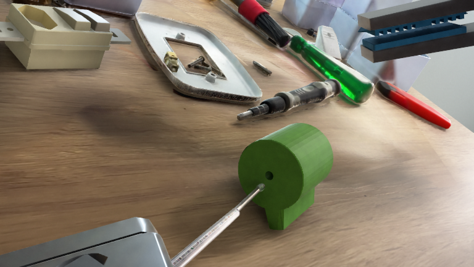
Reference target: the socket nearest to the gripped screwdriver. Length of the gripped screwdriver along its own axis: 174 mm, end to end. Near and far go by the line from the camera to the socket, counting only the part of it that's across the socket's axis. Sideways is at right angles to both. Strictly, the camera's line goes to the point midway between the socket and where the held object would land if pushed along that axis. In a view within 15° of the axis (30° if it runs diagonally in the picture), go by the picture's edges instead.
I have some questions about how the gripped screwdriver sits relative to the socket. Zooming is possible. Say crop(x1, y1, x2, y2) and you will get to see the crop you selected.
crop(200, 130, 300, 230)
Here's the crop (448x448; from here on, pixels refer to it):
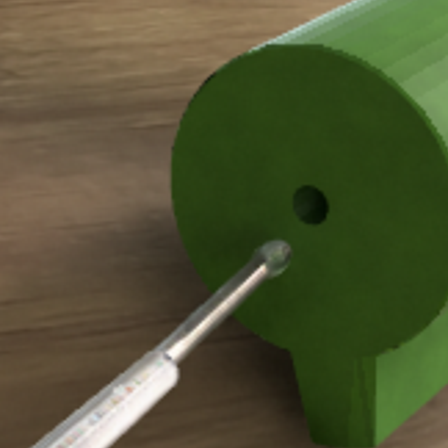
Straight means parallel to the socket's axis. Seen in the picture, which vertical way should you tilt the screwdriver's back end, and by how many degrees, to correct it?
Up, 5°
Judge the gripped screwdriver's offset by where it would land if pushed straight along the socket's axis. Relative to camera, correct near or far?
Near
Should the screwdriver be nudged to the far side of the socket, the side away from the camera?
No
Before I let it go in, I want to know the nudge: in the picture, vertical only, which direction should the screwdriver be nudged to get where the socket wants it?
Up
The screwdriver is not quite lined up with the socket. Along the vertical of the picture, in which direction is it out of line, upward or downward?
Downward
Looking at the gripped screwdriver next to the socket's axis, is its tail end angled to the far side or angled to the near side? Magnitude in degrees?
0 degrees
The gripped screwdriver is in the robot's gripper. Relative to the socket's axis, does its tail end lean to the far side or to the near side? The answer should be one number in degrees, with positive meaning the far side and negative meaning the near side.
0
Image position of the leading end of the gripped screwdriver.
(280, 250)
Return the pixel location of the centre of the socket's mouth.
(310, 205)
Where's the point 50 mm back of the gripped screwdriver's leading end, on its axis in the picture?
(81, 428)
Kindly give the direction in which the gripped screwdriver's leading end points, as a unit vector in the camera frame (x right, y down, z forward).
[0.46, -0.28, 0.84]
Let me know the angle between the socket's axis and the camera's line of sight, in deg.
33 degrees
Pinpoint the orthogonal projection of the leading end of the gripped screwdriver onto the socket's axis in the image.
(309, 205)
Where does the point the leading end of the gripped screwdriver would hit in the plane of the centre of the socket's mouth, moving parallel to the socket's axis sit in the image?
(281, 250)
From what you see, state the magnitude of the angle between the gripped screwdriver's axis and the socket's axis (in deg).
5 degrees
